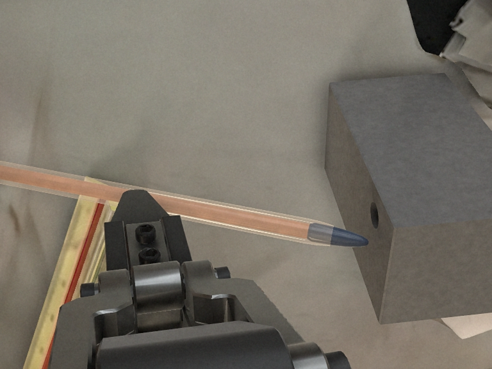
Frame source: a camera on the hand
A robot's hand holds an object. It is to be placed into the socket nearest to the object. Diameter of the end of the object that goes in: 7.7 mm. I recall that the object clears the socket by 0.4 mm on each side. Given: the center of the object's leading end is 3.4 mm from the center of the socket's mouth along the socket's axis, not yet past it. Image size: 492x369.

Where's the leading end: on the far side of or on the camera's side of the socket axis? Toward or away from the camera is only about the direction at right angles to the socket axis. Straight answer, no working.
Camera's side

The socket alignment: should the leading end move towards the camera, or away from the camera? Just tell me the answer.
Away

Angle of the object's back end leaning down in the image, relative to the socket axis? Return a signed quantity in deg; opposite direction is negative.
-16.5

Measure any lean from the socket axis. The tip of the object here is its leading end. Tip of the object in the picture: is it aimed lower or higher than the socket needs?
lower

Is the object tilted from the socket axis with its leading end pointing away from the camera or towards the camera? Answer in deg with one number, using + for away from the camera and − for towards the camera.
-12.9

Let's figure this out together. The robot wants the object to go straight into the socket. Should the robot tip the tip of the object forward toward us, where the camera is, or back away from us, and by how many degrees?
Back away from us, 12.9 degrees.

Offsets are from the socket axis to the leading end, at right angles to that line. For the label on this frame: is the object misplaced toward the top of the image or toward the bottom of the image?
Bottom

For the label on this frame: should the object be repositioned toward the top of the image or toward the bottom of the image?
Top

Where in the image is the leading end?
(368, 242)

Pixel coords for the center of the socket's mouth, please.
(374, 215)

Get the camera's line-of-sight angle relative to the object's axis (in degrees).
88.1°

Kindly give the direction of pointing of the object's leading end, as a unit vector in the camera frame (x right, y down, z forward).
[0.97, 0.17, -0.19]

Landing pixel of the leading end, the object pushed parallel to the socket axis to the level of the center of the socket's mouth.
(379, 241)
